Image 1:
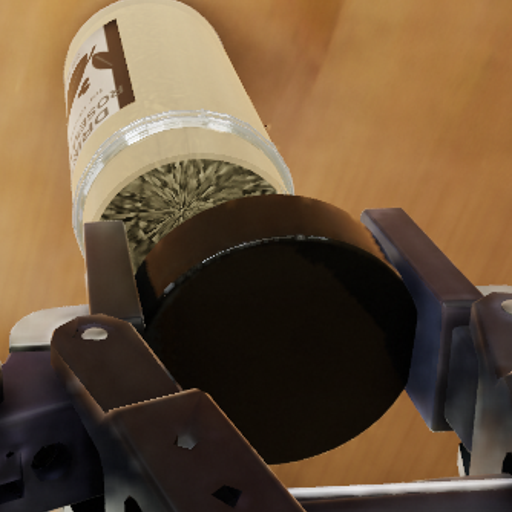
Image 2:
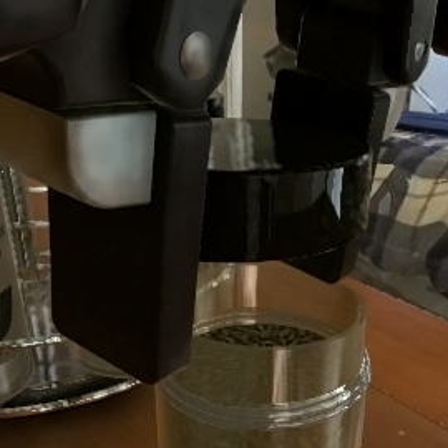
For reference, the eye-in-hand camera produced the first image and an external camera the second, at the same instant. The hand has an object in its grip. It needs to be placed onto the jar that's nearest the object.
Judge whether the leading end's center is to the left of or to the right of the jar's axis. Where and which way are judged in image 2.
left
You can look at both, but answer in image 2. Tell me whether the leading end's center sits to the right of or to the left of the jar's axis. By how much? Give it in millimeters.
left, 5.5 mm
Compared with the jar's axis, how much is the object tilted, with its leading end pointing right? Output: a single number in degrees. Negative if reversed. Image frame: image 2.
+1
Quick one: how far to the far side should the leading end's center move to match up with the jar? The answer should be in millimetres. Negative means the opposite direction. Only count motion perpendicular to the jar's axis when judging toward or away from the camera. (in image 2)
+5.9
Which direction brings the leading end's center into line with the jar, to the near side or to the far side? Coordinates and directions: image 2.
far side
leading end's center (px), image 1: (258,311)
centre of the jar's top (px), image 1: (193,249)
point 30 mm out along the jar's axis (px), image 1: (223,355)
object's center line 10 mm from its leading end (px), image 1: (273,350)
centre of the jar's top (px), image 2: (264,300)
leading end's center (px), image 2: (234,215)
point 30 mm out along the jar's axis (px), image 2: (269,139)
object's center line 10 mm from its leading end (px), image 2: (233,155)
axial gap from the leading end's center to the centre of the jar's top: 18.2 mm
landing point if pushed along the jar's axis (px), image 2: (234,313)
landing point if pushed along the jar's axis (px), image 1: (237,251)
